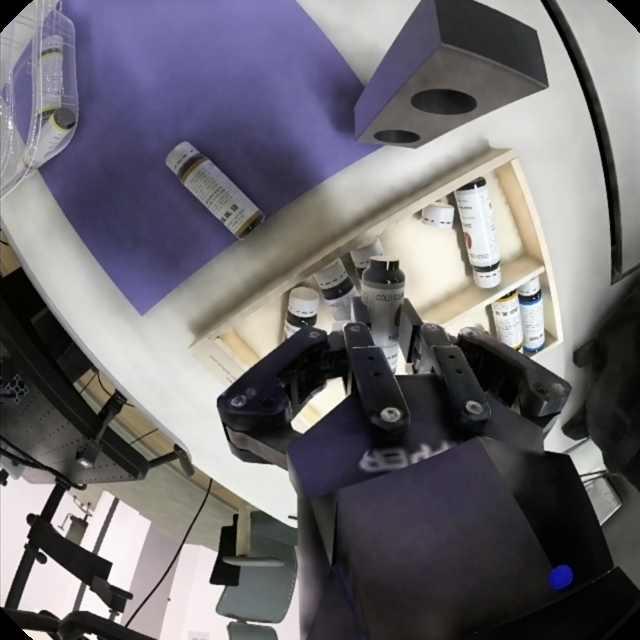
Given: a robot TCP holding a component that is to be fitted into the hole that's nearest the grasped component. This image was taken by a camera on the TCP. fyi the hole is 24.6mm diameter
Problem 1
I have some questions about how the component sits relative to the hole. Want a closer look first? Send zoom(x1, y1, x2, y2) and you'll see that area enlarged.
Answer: zoom(180, 100, 550, 470)
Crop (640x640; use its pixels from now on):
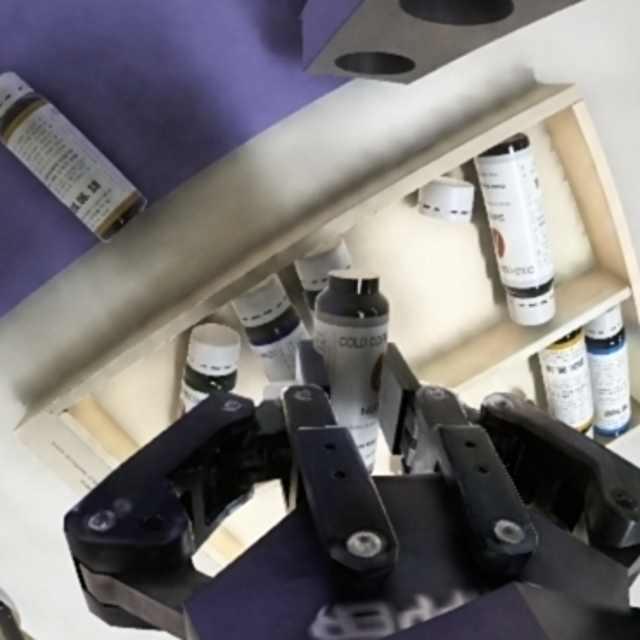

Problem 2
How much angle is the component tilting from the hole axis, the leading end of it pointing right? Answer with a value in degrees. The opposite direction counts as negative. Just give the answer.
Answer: 0

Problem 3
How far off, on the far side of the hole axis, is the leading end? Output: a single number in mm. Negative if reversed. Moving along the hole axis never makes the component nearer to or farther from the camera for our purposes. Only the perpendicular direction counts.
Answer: 3

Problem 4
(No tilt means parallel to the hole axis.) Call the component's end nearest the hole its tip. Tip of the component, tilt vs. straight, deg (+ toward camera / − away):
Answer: 4°

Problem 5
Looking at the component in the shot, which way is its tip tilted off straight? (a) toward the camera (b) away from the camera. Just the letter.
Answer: a
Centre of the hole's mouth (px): (375, 64)
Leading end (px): (353, 274)
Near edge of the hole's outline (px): (375, 51)
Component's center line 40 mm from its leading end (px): (347, 392)
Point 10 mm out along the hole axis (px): (375, 94)
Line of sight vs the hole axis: 73°
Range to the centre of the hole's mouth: 16.4 cm
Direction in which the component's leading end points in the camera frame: [-0.01, -0.92, -0.38]
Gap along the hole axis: 66 mm
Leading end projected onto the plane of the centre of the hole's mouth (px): (357, 65)
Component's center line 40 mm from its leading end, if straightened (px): (346, 395)
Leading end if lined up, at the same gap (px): (370, 276)
